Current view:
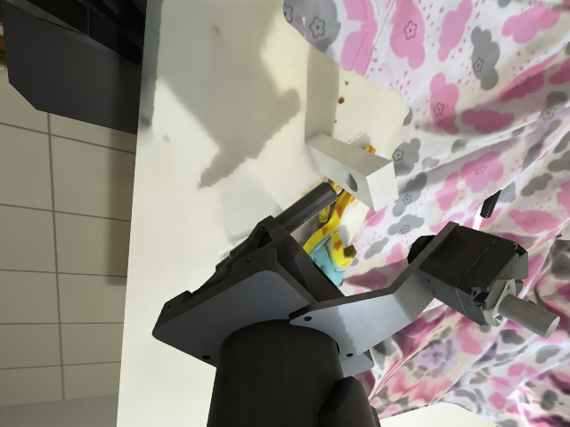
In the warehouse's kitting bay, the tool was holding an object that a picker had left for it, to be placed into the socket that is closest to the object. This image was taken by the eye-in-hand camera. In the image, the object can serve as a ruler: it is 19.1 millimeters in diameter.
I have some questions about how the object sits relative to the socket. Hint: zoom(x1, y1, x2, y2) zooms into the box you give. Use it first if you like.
zoom(270, 150, 380, 260)
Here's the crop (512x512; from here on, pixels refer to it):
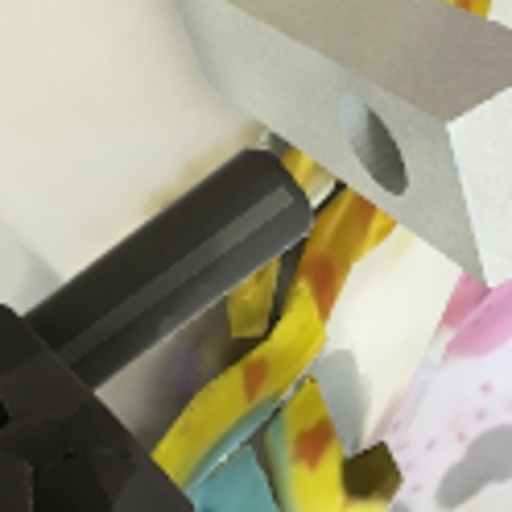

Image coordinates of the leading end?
(289, 179)

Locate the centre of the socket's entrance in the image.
(372, 144)

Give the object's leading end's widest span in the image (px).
93

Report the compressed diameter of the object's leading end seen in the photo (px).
12

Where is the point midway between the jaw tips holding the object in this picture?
(17, 367)

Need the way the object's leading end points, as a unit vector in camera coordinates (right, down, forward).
[0.80, -0.60, -0.11]

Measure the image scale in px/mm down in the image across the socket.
5.6

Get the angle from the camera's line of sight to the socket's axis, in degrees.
70.4

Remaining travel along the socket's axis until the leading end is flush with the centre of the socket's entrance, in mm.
16.3 mm

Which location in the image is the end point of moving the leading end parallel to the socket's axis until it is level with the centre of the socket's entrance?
(367, 133)

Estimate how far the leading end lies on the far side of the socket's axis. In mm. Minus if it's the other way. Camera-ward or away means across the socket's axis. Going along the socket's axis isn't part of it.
-1.0

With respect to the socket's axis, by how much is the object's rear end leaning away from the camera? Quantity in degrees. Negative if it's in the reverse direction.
8.0

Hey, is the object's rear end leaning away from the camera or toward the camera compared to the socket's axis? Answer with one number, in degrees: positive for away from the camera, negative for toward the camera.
8.0

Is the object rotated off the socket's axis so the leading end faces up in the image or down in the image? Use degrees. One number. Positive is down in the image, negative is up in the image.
-6.2

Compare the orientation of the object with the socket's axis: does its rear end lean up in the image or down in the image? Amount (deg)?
6.2° down
